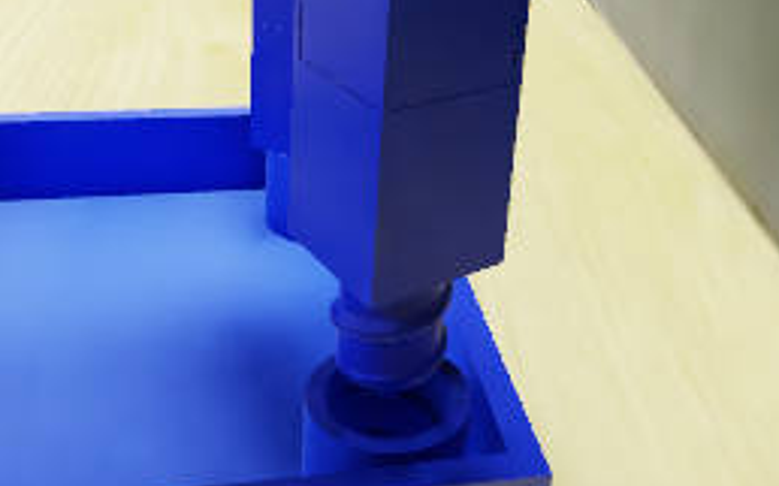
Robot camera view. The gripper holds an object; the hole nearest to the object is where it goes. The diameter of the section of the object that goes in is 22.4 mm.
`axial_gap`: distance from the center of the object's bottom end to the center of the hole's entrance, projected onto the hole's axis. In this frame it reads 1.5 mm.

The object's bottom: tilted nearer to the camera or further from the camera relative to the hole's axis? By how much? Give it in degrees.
0°
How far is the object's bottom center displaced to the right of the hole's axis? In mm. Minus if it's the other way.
-0.8
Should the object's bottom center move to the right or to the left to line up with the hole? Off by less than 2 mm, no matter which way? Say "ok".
ok
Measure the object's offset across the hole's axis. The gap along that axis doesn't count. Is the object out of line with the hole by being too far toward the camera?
No
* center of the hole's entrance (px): x=388, y=393
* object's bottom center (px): x=386, y=360
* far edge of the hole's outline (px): x=391, y=352
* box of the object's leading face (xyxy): [335, 328, 437, 394]
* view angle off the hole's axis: 51°
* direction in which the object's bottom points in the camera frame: [-0.08, 0.95, 0.31]
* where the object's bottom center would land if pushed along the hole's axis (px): x=386, y=366
